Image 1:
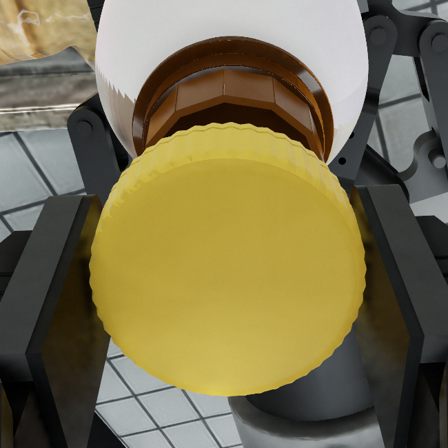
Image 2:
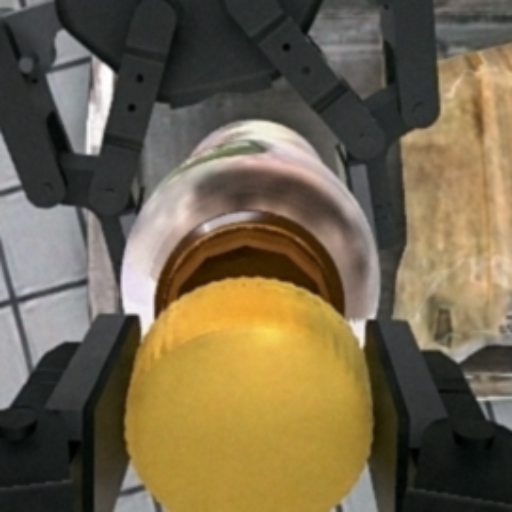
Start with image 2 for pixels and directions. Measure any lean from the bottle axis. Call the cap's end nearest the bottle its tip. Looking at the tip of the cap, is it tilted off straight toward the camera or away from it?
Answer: Toward
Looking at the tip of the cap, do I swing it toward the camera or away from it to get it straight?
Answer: Away
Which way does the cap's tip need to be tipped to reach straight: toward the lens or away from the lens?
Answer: Away from the lens, by 16°.
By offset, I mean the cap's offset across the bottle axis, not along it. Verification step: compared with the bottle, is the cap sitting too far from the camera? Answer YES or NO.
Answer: YES
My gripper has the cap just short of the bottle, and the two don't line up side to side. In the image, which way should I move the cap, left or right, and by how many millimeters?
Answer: Left, 0.6 mm
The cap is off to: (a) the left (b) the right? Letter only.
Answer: b
